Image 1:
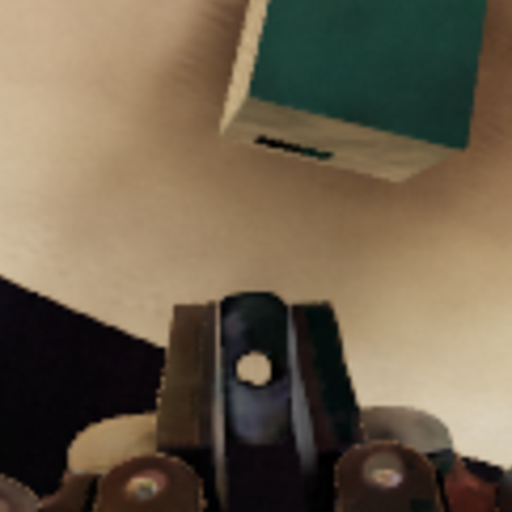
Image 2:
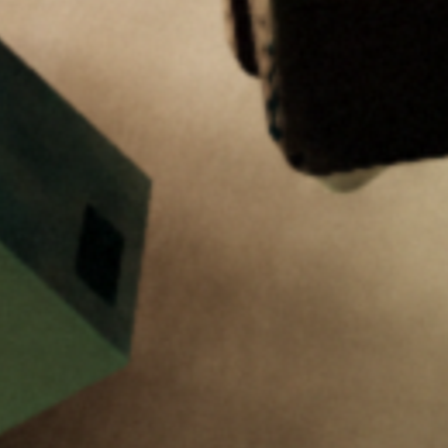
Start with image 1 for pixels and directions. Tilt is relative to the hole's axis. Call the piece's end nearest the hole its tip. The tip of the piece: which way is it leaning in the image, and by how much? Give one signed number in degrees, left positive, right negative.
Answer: 15°
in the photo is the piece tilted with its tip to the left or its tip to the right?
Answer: left
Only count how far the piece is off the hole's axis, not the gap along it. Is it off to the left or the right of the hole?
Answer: left
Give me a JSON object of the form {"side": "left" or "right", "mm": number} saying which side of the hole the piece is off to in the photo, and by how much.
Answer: {"side": "left", "mm": 2.3}
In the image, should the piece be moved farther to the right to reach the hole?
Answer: Yes
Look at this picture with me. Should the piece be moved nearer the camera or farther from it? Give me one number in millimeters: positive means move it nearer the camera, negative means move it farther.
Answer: +2.2 mm
